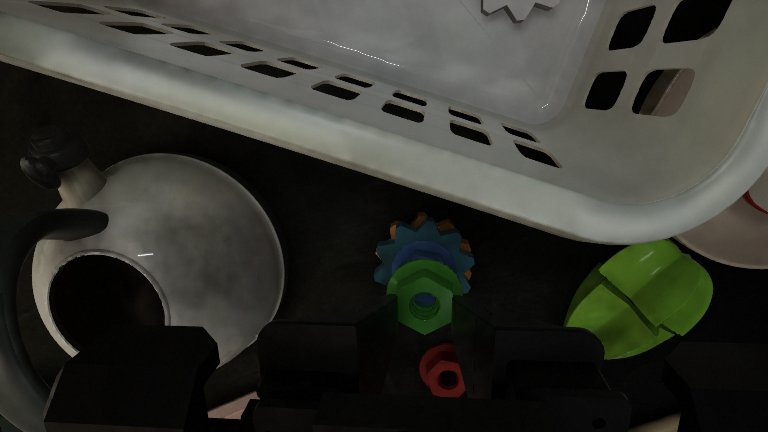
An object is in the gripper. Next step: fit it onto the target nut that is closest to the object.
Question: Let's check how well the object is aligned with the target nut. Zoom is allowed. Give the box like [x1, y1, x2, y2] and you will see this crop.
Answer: [350, 240, 480, 370]
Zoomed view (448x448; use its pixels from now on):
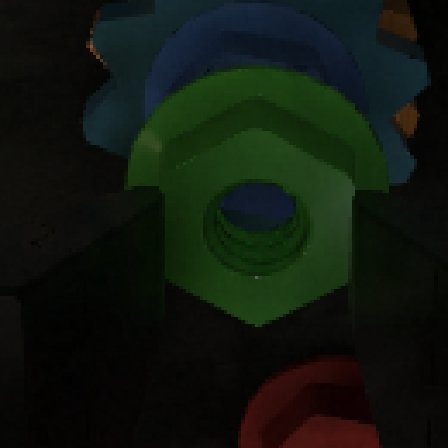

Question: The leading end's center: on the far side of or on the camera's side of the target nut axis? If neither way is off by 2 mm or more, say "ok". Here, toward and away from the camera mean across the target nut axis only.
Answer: Camera's side

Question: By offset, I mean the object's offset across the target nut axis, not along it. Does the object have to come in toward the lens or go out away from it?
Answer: out

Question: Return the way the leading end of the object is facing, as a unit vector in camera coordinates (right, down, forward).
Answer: [0.09, -0.27, 0.96]

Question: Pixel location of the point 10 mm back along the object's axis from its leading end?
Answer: [256, 220]

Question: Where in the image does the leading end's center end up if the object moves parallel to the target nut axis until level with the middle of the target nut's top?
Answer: [255, 119]

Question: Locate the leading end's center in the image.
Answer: [256, 185]

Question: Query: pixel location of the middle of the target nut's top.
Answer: [254, 138]

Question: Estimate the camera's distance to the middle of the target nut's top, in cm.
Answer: 22.6 cm

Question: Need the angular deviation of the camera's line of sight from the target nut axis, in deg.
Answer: 23°

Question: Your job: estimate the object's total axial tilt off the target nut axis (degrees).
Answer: 1°
